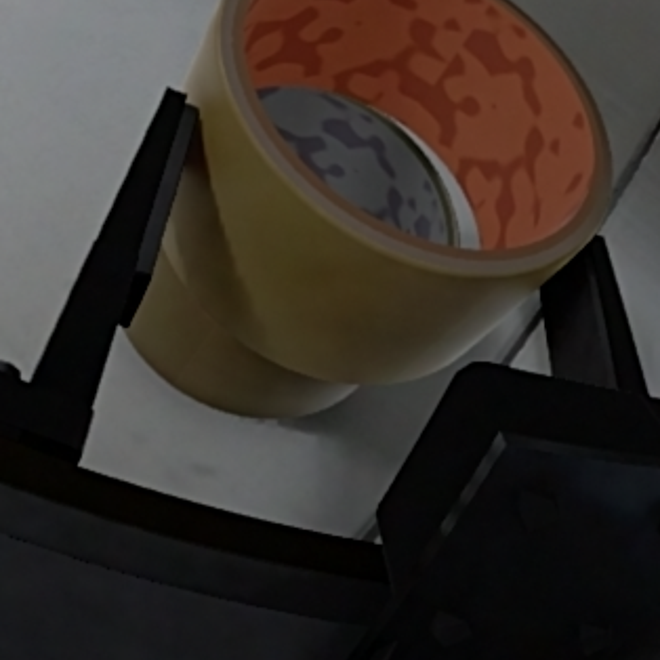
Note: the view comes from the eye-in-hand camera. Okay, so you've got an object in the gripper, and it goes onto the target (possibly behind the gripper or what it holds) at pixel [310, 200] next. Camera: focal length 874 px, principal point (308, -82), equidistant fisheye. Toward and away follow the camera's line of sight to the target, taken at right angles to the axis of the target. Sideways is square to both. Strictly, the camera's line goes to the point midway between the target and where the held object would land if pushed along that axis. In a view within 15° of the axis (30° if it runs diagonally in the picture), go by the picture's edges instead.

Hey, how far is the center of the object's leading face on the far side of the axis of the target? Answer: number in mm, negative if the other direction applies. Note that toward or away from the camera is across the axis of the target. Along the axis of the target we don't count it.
-10.8
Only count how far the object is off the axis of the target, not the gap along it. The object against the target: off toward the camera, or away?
toward the camera
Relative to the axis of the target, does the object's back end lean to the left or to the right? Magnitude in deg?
0 degrees
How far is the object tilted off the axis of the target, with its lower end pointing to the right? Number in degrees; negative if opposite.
0
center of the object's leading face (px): (335, 212)
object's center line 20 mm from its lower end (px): (372, 162)
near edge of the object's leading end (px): (241, 345)
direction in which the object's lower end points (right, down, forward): [-0.37, 0.75, 0.54]
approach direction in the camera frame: [-0.35, 0.75, 0.56]
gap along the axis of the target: 14.5 mm
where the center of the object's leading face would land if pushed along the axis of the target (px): (313, 243)
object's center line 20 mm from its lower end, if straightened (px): (371, 163)
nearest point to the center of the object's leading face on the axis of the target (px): (332, 168)
